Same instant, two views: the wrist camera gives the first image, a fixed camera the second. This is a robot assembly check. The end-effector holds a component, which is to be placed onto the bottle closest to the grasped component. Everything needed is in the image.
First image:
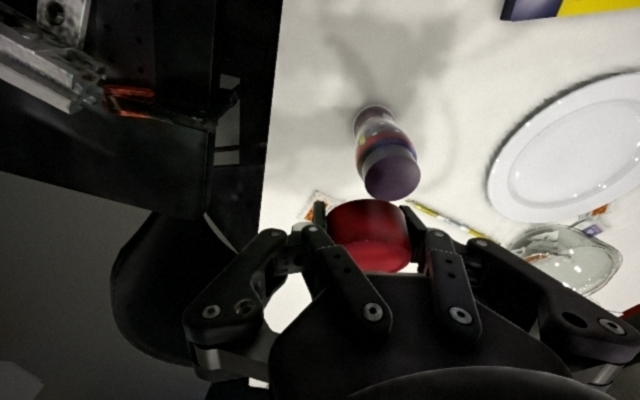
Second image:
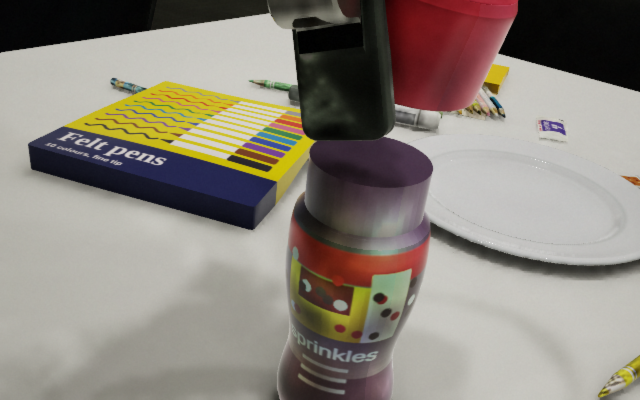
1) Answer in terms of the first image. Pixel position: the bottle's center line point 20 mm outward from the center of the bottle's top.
(398, 196)

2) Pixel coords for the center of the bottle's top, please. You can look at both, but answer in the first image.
(392, 180)

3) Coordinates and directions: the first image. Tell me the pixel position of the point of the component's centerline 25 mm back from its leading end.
(366, 258)

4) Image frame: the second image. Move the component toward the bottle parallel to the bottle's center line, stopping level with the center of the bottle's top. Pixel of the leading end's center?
(365, 193)

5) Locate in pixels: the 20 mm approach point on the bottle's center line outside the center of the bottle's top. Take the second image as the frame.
(380, 100)

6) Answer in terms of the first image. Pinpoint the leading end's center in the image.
(363, 223)

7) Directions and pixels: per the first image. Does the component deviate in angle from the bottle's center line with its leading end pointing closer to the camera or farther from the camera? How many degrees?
closer, 11°

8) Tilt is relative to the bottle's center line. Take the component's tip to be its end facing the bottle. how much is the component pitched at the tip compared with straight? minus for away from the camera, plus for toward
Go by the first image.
+11°

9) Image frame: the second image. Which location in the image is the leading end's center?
(386, 62)

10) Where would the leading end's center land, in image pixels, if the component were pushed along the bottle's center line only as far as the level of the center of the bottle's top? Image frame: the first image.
(357, 188)

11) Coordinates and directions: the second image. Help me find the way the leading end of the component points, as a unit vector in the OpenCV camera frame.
[-0.29, 0.79, 0.54]

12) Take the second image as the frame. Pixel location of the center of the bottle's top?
(371, 157)

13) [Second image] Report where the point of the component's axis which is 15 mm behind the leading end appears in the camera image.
(406, 9)
